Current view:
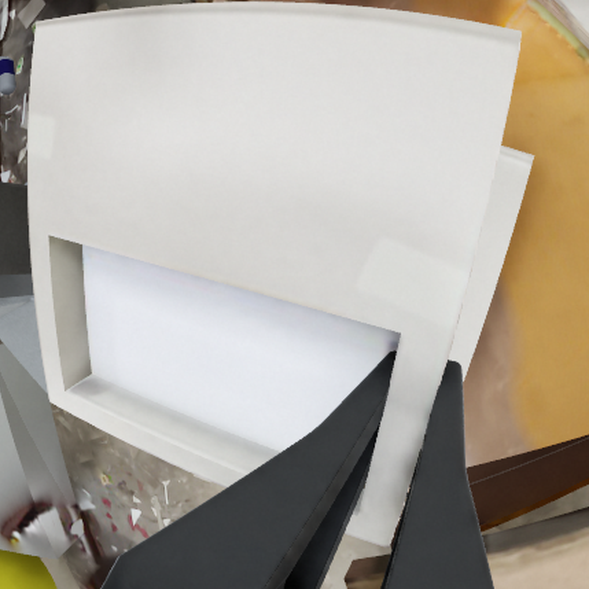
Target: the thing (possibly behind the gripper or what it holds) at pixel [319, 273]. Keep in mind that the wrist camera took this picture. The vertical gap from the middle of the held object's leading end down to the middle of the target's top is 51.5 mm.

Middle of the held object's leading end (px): [229, 254]
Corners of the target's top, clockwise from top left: [226, 84], [535, 155], [424, 486], [151, 373]
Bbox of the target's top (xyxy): [151, 84, 535, 486]
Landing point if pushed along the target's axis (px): [299, 258]

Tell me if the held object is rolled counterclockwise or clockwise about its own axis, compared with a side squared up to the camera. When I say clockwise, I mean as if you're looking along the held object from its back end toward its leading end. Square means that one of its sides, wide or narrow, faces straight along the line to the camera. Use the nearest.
Clockwise

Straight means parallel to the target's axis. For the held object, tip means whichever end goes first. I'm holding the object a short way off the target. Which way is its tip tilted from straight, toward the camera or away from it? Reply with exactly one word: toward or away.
toward

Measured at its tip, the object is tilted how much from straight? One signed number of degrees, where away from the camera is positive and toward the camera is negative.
-4°

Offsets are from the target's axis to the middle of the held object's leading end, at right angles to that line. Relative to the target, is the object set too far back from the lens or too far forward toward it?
Too far back from the lens, 7.6 mm.

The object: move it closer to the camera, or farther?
Closer

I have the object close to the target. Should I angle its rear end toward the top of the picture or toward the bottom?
Top

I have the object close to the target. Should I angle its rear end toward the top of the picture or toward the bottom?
Top

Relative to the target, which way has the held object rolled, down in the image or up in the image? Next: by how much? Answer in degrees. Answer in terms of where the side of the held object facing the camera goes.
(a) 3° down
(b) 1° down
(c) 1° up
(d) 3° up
d

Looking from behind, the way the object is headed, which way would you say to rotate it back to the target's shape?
Clockwise.
